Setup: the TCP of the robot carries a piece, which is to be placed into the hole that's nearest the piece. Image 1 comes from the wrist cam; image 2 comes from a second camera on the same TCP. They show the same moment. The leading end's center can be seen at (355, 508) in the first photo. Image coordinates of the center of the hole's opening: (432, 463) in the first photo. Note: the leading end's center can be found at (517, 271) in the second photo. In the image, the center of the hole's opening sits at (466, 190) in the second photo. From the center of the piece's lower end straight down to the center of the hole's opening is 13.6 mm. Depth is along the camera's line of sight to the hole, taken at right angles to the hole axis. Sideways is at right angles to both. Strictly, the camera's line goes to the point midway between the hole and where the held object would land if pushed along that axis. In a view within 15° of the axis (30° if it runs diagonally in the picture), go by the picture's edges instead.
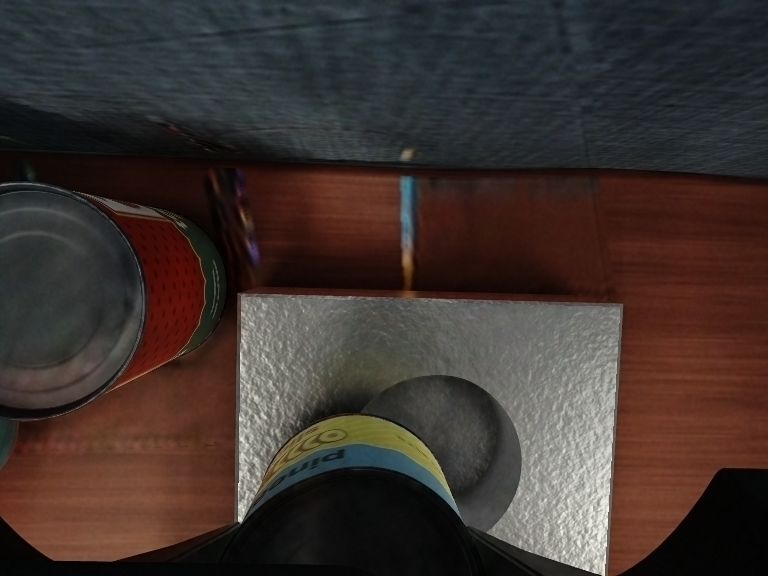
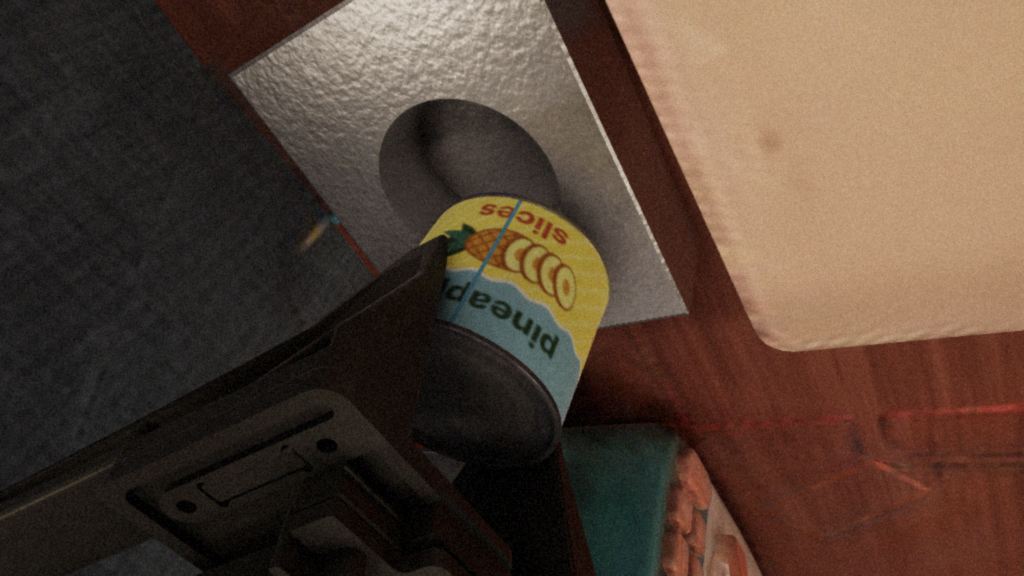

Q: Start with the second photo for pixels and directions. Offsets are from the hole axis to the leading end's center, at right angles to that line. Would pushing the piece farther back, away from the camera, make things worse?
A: Yes

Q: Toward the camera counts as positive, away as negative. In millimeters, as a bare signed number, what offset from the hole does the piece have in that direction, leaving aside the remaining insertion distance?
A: -8

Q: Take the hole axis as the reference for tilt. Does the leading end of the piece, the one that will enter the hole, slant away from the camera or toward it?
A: toward

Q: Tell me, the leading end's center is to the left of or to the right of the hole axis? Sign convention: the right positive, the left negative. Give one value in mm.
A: 28
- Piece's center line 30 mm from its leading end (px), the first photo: (352, 555)
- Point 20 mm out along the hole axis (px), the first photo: (441, 488)
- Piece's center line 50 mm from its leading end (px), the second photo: (458, 386)
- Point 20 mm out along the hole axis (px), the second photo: (444, 224)
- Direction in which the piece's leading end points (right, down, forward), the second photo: [0.34, -0.67, 0.66]
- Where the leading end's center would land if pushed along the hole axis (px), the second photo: (529, 247)
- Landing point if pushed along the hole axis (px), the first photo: (355, 490)

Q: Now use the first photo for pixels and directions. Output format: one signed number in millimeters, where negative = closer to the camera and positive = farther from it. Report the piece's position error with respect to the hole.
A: 5

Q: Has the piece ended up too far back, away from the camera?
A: Yes

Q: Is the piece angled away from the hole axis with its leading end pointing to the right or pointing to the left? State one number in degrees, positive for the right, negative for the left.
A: 1
